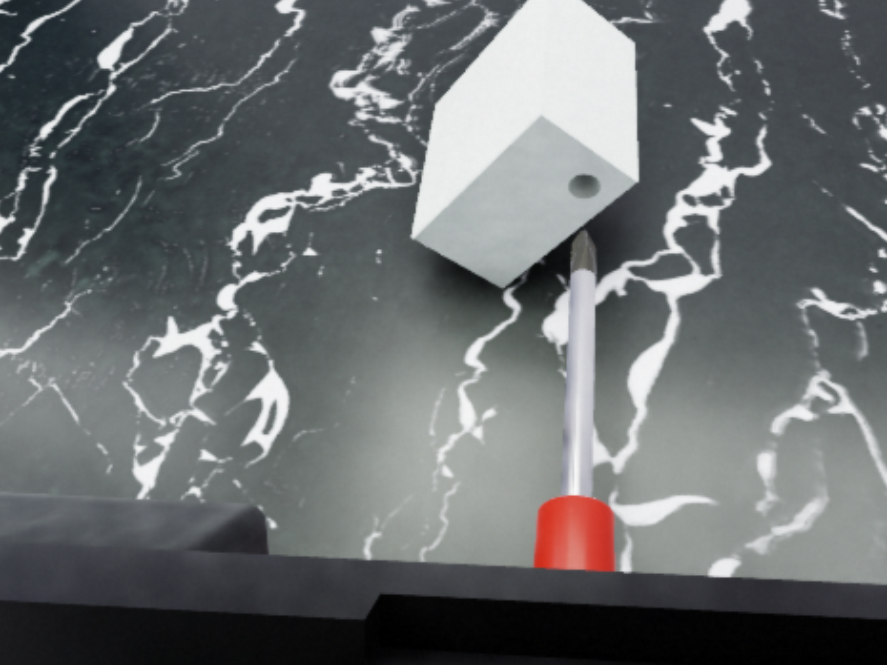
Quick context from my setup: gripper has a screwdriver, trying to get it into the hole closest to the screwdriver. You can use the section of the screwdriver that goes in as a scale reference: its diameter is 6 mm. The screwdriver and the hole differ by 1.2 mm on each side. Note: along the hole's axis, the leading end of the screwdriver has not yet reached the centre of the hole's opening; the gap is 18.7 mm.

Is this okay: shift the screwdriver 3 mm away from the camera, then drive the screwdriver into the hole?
No. Tilt the screwdriver's back end 3° away from the camera, pivoting on its leading end. Then make that move, and slide it straight in.
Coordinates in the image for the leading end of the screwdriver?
[584, 231]
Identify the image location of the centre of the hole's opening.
[584, 186]
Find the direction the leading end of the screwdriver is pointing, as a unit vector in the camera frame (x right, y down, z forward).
[0.08, -0.79, 0.61]
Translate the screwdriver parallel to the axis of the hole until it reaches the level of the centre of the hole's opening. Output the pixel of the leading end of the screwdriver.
[585, 178]
